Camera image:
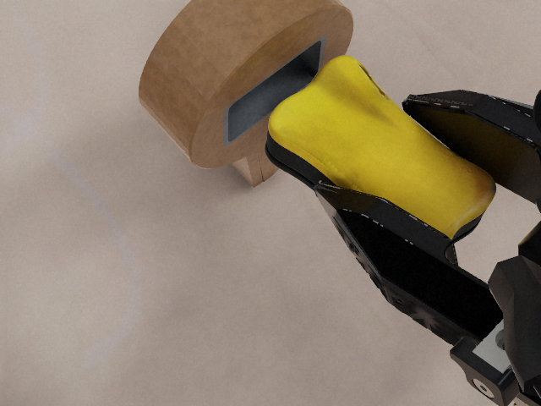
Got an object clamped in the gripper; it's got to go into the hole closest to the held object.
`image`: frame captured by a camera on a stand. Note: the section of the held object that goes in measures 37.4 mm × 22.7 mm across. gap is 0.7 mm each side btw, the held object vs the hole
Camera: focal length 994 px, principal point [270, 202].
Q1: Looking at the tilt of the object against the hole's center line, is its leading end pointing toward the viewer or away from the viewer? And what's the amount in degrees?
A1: toward, 2.4 degrees
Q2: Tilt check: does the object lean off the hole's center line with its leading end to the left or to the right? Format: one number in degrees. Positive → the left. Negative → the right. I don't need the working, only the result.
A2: 3.6
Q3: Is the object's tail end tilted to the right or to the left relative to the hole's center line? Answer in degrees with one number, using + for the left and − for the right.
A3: -3.6
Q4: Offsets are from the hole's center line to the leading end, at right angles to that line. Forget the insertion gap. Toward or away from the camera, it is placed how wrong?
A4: Too much toward the camera
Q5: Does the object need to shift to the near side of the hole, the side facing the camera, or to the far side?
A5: far
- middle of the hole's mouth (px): [274, 91]
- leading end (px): [298, 98]
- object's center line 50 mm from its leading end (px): [417, 204]
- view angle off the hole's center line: 69.4 degrees
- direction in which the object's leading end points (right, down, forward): [-0.71, -0.66, 0.24]
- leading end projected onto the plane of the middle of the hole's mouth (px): [282, 81]
